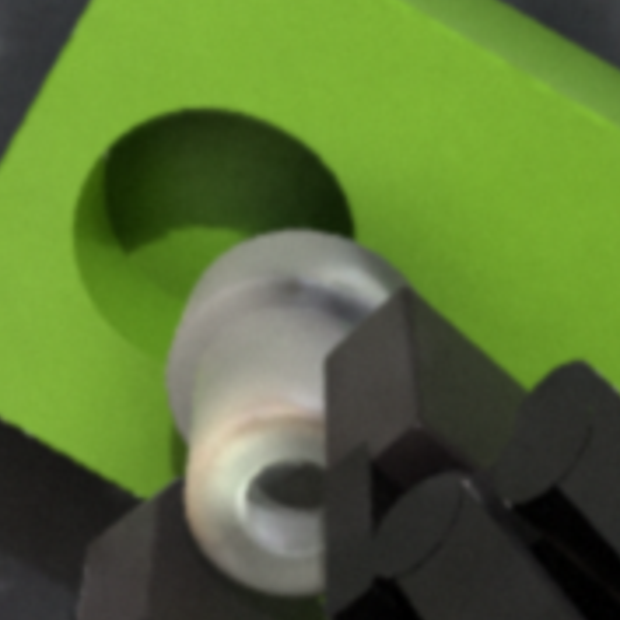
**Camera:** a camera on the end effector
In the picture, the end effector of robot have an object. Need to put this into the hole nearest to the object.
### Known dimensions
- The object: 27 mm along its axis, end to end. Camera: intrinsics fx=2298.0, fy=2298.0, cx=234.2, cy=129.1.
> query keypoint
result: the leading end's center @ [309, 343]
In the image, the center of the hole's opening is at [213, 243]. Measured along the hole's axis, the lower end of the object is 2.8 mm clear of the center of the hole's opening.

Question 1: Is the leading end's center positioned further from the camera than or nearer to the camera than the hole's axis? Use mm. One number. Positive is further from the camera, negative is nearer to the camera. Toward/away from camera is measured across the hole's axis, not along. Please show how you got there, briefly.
Leading end at [309, 343], hole at [213, 243]
Gap along the axis ≈ 2.8 mm
Pushed straight in, it lands at [311, 332]
Its miss has a component of 57.0 px further from the camera
Scale that way ≈ 11.77 px/mm
Offset = 57.0 / 11.77 = 4.8 mm
Answer: 4.8
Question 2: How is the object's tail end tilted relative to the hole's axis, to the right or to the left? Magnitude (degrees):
left, 2 degrees
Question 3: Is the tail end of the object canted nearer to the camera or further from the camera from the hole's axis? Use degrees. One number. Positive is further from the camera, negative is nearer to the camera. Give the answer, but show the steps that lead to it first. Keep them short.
Leading end at [309, 343]
20 mm back along its center line: [270, 465]
If it were straight, that would be at [290, 433]
The difference has a component of 37.6 px further from the camera
At about 13.06 px/mm, that's 37.6 / 13.06 = 2.9 mm
Its tail end leans asin(2.9 / 20) = 8° that way, so its leading end points nearer to the camera
Answer: 8
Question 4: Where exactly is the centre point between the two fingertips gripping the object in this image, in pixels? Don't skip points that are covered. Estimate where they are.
[325, 454]
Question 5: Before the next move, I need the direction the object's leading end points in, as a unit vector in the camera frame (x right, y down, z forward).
[0.17, -0.35, 0.92]
